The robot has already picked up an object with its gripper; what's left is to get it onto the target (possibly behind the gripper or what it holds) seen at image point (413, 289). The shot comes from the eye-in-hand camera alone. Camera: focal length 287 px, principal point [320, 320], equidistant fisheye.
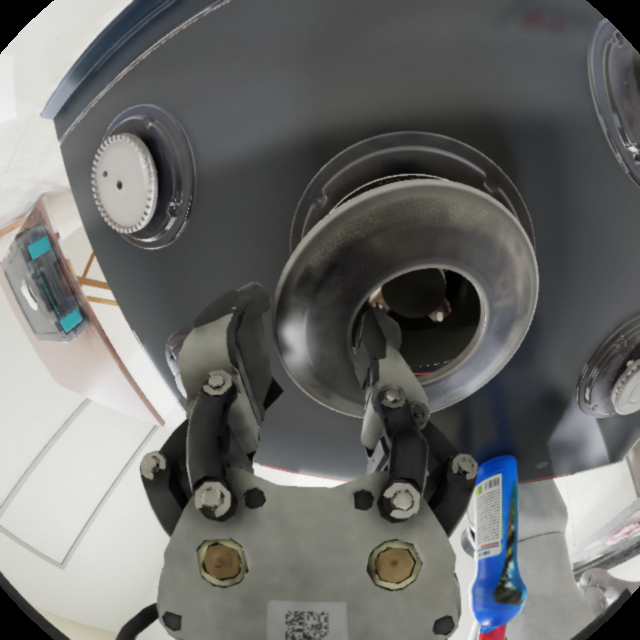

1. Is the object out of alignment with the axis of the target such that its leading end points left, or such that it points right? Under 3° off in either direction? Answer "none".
Left
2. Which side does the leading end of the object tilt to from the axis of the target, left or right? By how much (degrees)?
Left, 17°
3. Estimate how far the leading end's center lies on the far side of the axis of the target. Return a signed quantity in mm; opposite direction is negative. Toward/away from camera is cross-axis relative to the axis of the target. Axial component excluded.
-1.3
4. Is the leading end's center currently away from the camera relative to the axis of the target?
No
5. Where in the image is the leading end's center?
[419, 328]
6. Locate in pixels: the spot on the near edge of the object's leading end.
[414, 179]
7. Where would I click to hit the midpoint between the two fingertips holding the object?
[314, 319]
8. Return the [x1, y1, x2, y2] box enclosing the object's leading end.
[272, 178, 536, 417]
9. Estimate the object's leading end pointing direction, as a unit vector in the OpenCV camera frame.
[-0.02, -0.56, 0.83]
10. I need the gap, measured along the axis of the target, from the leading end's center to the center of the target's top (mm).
42.9 mm
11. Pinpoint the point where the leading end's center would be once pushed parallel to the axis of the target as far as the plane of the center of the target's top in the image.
[418, 287]
